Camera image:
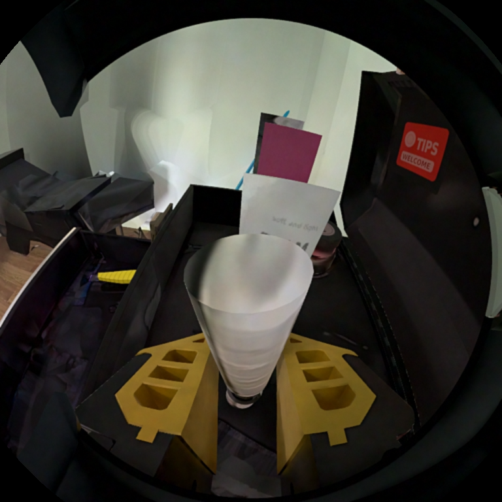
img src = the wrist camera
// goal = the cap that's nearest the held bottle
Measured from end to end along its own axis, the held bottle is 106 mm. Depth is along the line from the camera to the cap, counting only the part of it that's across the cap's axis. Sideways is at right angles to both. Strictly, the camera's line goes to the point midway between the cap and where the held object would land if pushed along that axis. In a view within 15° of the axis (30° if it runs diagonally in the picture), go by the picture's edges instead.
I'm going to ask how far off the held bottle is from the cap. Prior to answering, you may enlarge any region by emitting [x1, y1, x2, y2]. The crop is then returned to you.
[170, 340, 270, 440]
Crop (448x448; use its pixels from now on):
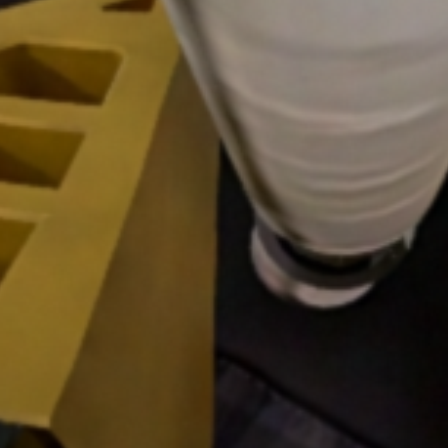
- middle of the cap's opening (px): [335, 216]
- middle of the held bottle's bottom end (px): [338, 212]
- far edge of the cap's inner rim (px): [363, 166]
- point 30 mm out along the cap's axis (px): [368, 156]
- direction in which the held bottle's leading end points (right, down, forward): [-0.03, 0.78, 0.62]
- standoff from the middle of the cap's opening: 3.6 mm
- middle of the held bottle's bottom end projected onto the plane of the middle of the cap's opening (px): [335, 218]
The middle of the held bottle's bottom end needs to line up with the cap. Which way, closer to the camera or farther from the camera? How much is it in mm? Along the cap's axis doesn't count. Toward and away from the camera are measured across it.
0.2 mm farther
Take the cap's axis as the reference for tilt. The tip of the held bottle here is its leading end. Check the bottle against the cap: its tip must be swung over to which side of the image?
Left
